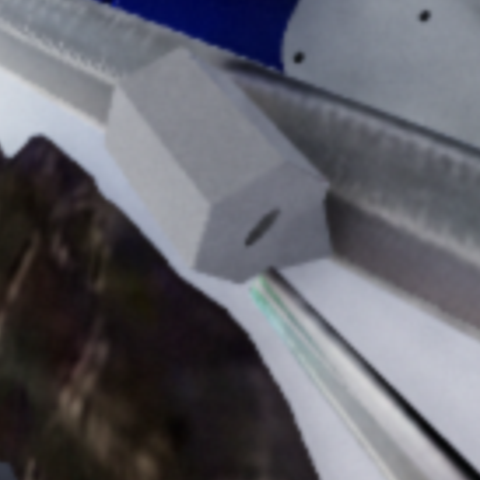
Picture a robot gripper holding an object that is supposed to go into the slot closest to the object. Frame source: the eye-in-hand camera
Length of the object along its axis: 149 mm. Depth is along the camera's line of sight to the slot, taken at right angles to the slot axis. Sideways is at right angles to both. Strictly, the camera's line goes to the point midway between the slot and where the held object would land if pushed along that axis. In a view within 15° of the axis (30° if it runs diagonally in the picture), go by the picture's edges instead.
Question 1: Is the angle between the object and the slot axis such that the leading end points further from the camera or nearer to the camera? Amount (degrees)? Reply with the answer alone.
further, 3.7 degrees
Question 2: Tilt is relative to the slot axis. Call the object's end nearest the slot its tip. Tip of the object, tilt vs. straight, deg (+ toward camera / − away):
-3.7°
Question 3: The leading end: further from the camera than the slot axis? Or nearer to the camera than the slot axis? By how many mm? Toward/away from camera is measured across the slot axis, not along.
further, 2.7 mm
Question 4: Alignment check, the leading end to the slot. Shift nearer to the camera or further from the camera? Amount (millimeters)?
nearer, 2.7 mm
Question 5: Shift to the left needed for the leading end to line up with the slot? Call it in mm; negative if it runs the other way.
-7.1
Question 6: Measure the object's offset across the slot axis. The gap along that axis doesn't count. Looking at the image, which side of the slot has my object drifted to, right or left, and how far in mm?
Left, 7.1 mm
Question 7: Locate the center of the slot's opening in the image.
[262, 227]
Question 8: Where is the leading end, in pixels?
[258, 277]
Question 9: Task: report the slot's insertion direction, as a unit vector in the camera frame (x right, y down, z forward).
[-0.52, -0.56, 0.65]
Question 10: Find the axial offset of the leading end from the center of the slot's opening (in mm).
7.3 mm
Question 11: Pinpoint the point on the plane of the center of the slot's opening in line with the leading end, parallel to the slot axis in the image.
[240, 254]
